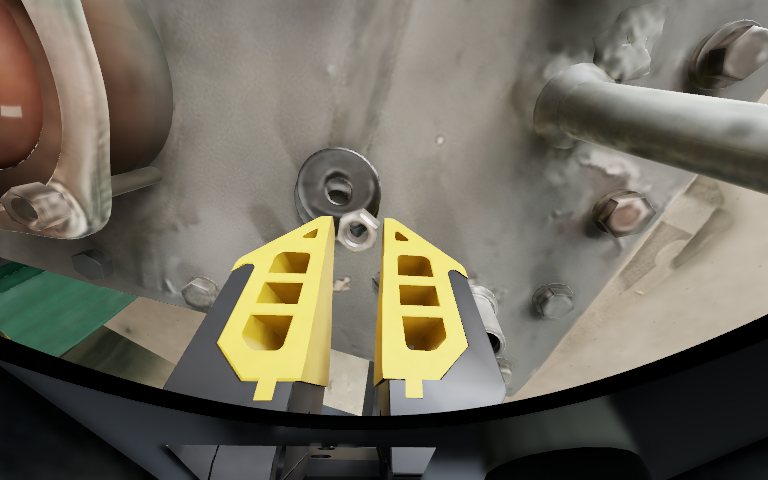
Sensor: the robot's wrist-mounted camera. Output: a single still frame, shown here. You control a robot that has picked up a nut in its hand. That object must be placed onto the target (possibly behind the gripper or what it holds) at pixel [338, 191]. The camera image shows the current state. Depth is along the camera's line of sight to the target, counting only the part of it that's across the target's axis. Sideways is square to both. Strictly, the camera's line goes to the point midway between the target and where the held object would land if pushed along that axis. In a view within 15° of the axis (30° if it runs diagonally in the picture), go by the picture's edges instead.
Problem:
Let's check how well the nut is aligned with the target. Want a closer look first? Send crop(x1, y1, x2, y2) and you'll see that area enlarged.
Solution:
crop(270, 40, 500, 270)
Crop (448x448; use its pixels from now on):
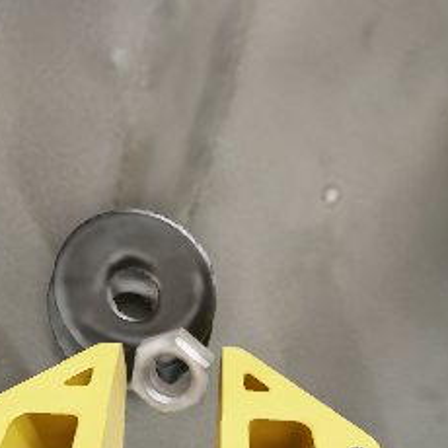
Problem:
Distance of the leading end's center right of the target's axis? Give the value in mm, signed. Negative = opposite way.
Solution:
+16.4
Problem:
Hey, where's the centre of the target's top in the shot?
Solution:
[133, 295]
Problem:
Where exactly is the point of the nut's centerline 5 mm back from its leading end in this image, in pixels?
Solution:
[171, 374]
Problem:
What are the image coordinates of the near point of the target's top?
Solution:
[171, 221]
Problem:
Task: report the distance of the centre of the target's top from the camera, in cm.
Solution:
14.7 cm
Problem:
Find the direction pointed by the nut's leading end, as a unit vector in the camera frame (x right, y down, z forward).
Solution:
[0.09, -0.36, 0.93]
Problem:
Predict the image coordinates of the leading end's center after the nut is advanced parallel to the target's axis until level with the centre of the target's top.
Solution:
[193, 318]
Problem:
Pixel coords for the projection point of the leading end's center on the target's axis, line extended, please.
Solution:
[101, 338]
